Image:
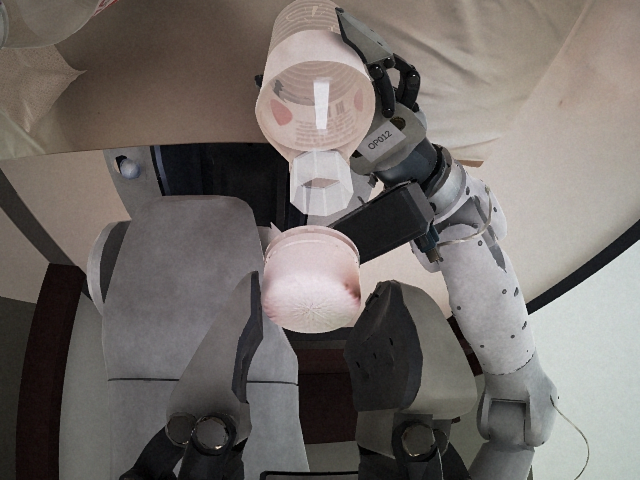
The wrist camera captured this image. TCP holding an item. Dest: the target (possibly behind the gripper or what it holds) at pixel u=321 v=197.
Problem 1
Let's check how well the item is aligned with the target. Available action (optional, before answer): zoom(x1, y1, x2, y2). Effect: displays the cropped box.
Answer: zoom(190, 120, 460, 390)
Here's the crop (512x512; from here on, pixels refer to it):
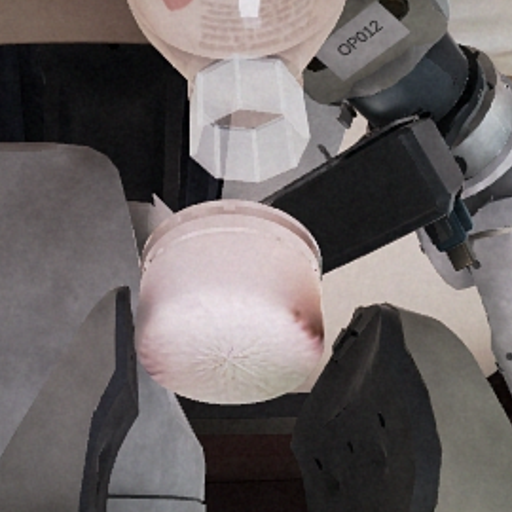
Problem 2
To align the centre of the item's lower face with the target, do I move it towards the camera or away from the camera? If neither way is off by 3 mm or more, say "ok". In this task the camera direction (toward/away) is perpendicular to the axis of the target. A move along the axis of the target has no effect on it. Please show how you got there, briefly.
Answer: Leading end at [231, 270], target at [249, 146]
Gap along the axis ≈ 33.9 mm
Pushed straight on, it lands at [225, 133]
Its miss has a component of 14.4 px towards the camera
Scale that way ≈ 2.96 px/mm
Offset = 14.4 / 2.96 = 4.9 mm
=> away
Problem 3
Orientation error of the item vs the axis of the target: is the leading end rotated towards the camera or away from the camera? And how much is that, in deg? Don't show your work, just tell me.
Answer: away, 17°
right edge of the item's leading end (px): [321, 267]
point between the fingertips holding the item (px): [231, 289]
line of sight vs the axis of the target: 50°
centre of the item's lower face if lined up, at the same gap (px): [259, 281]
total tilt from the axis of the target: 17°
